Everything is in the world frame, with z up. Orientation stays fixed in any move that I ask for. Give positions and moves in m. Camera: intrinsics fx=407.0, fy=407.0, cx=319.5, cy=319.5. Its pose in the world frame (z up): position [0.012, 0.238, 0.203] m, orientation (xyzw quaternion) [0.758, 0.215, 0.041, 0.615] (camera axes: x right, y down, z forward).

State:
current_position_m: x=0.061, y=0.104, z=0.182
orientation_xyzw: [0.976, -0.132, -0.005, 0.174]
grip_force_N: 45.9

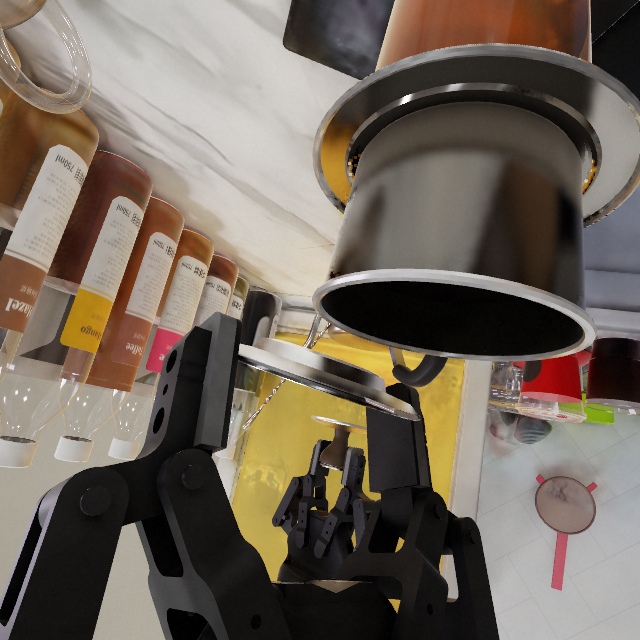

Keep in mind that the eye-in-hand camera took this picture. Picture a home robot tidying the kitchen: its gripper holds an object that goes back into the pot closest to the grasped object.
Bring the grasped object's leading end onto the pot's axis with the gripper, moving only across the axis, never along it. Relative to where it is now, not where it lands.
x=0.020, y=0.035, z=0.000
